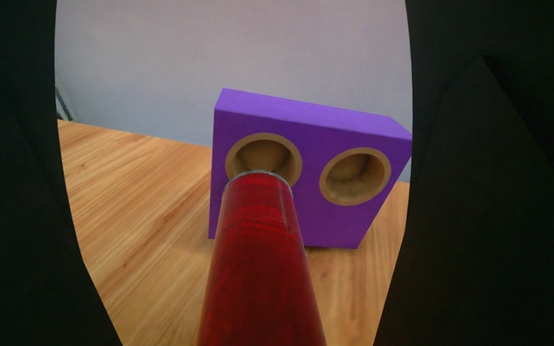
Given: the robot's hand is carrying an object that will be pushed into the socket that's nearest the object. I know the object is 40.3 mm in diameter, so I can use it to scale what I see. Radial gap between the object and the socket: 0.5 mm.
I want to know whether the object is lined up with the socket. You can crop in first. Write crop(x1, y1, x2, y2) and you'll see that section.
crop(90, 16, 420, 346)
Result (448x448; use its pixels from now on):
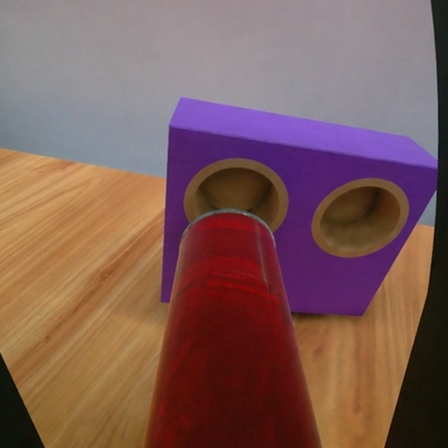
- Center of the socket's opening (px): (236,206)
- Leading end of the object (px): (228,249)
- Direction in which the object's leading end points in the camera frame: [-0.08, -0.50, 0.86]
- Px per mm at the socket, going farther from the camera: 1.7
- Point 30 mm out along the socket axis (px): (238,247)
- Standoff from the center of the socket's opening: 24.5 mm
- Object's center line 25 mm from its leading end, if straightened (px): (228,294)
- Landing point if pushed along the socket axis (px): (227,216)
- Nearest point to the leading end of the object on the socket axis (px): (238,238)
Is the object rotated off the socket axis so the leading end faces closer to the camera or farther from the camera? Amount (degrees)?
4° farther
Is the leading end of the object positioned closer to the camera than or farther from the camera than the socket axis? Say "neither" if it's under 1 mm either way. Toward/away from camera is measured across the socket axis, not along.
Farther
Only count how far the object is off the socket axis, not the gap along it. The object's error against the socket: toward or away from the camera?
Away
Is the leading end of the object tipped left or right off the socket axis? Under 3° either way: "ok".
ok
